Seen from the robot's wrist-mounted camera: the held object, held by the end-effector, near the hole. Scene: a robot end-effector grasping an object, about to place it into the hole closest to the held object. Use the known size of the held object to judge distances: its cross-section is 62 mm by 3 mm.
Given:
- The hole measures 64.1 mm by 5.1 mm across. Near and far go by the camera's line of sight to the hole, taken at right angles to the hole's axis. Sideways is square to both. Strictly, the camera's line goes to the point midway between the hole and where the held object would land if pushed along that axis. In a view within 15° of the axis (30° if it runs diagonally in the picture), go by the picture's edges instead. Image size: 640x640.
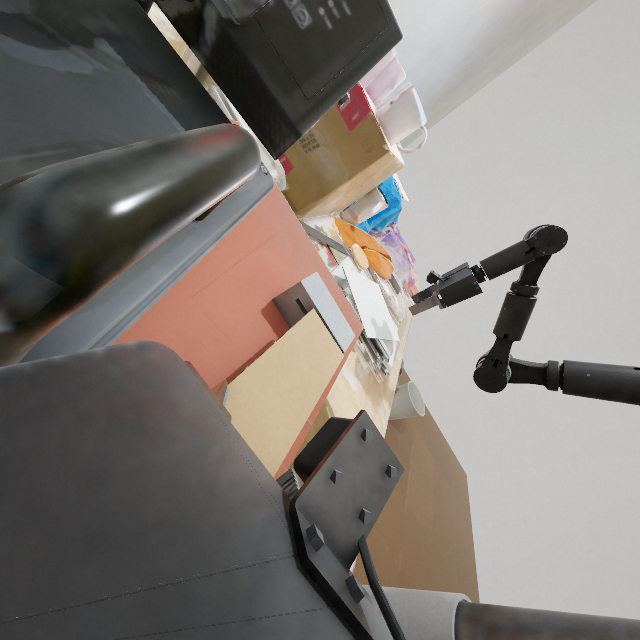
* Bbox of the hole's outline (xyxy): [295, 298, 328, 348]
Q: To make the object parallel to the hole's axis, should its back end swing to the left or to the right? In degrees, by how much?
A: Left, 1 degree
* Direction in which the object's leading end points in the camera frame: [0.36, -0.37, 0.86]
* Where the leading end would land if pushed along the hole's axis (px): [330, 330]
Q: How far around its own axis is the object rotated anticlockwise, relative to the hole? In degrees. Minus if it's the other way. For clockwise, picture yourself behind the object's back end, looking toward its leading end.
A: 1
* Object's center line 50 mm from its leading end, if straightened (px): [309, 354]
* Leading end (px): [328, 332]
